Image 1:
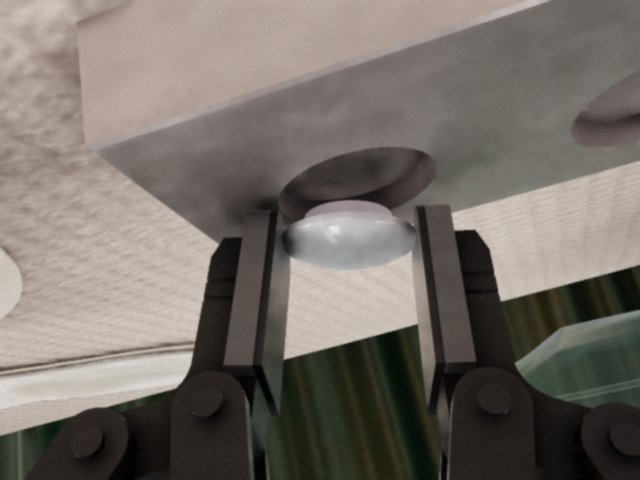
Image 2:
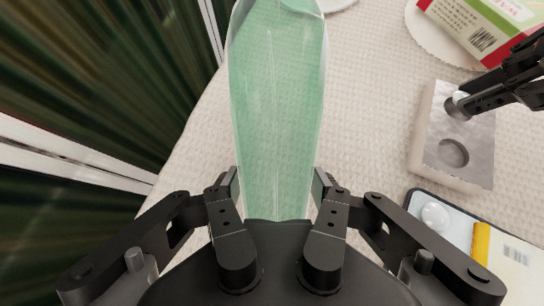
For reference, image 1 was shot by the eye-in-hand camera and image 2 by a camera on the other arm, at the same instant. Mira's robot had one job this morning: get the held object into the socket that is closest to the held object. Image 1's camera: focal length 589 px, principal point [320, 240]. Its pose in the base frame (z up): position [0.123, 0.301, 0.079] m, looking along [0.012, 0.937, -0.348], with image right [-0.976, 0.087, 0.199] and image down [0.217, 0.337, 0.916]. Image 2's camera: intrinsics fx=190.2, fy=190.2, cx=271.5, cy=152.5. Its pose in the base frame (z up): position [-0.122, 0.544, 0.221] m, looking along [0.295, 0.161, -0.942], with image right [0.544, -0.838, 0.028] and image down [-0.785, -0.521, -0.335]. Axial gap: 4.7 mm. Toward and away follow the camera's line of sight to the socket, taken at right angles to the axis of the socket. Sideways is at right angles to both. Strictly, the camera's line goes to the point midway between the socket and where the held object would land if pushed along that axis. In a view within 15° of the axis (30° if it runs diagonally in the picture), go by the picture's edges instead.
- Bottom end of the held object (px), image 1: [348, 218]
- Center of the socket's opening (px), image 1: [357, 189]
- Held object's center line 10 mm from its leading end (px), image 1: [349, 261]
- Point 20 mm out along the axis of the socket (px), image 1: [379, 275]
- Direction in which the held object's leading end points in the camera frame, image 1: [-0.01, -0.93, 0.36]
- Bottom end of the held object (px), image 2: [460, 103]
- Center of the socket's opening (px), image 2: [458, 108]
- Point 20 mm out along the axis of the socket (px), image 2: [475, 98]
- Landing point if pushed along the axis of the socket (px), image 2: [456, 105]
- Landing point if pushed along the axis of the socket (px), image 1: [343, 199]

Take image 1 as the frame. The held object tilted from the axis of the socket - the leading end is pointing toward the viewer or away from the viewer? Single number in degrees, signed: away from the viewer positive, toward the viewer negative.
2

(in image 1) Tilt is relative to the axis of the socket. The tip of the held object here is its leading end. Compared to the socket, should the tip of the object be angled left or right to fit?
Left.

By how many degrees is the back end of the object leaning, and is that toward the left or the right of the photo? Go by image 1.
11°, toward the left.

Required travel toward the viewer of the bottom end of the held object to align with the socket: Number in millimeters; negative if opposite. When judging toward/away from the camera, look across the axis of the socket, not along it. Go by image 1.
3.2

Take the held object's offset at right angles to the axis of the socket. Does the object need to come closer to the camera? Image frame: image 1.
Yes.

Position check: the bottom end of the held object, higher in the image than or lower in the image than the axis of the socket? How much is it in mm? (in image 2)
4.6 mm higher

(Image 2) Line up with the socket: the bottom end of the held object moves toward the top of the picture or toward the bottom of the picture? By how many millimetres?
4.6 mm down
